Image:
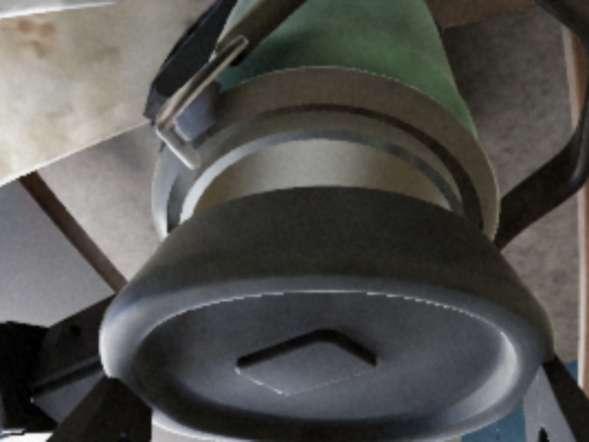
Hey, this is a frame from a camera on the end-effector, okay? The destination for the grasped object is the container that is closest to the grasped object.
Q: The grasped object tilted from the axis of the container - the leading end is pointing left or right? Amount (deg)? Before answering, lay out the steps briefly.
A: Leading end at x=320, y=307
10 mm back along its center line: x=319, y=350
If it were straight, that would be at x=318, y=346
The difference has a component of 1.0 px right
At about 5.04 px/mm, that's 1.0 / 5.04 = 0.2 mm
Its back end leans asin(0.2 / 10) = 1° that way, so its leading end points left
=> left, 1°
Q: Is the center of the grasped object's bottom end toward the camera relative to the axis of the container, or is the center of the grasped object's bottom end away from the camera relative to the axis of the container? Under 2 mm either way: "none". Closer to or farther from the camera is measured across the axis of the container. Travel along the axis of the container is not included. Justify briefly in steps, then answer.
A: Leading end at x=320, y=307, container at x=322, y=253
Gap along the axis ≈ 19.6 mm
Pushed straight on, it lands at x=323, y=241
Its miss has a component of 11.4 px toward the camera
Scale that way ≈ 3.02 px/mm
Offset = 11.4 / 3.02 = 3.8 mm
=> toward
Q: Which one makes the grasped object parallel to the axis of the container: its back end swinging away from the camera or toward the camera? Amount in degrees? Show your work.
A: If it were straight, the grasped object would be seen about 51° from end-on
It's seen about 60° from end-on
Its back end leans 60 - 51 = 9° away from the camera, so its leading end points toward the camera
=> toward, 9°
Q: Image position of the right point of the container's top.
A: x=466, y=260
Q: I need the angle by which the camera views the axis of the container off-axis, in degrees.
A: 46°
